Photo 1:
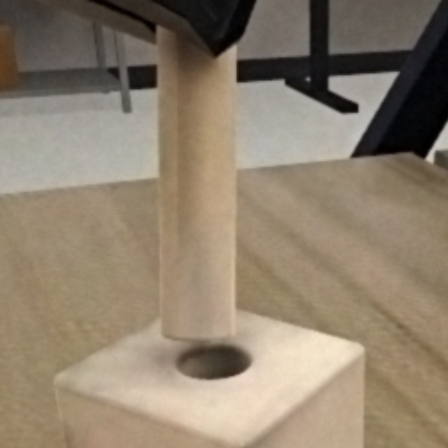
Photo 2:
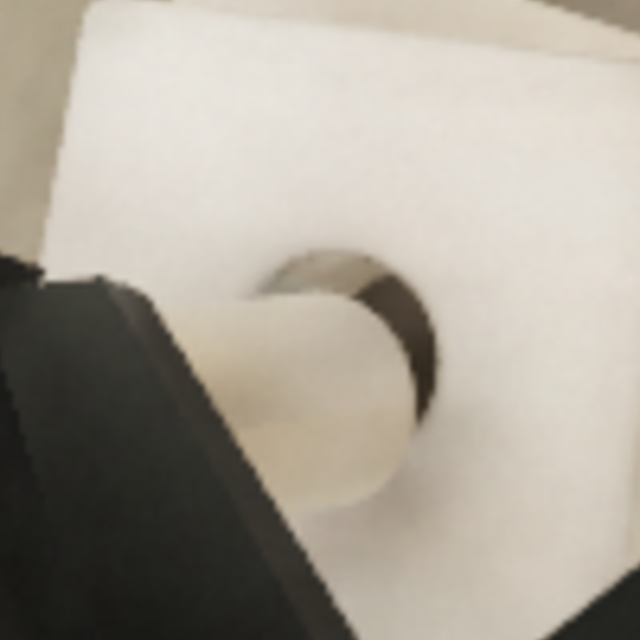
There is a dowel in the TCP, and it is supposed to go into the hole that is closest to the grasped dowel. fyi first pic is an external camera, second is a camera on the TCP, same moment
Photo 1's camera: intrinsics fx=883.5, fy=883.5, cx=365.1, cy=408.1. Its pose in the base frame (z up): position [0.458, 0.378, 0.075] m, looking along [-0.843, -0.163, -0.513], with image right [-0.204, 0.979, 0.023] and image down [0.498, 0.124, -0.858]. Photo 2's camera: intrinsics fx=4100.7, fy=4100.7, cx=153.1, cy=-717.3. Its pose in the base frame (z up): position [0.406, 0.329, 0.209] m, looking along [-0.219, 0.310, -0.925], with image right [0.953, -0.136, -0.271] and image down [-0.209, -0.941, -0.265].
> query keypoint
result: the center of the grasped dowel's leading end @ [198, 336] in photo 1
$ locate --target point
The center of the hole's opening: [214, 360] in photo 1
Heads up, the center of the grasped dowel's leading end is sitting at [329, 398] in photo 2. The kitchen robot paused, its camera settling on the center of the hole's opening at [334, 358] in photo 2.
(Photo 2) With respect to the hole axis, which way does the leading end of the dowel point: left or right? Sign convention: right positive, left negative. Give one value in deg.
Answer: 17.5

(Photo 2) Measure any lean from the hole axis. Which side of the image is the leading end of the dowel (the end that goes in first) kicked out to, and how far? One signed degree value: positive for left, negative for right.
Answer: -17.5°

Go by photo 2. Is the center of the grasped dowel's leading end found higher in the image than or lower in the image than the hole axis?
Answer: Lower

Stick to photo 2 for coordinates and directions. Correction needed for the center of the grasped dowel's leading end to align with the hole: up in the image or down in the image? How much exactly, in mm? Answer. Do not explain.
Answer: Up, 1.8 mm

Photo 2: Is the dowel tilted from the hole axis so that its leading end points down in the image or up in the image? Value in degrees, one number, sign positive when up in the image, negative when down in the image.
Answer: 5.3

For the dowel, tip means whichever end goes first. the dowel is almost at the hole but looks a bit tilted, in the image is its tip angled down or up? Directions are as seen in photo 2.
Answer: its tip is angled up.
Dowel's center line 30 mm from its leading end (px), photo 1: [197, 89]
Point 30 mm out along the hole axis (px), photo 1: [196, 122]
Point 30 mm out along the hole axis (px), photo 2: [156, 341]
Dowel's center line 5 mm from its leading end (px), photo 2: [270, 407]
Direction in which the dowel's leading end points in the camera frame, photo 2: [0.55, 0.14, 0.83]
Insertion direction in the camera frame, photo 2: [0.27, 0.27, 0.93]
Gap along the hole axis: 3.2 mm
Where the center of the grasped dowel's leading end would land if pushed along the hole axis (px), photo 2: [345, 399]
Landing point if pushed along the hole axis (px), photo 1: [199, 359]
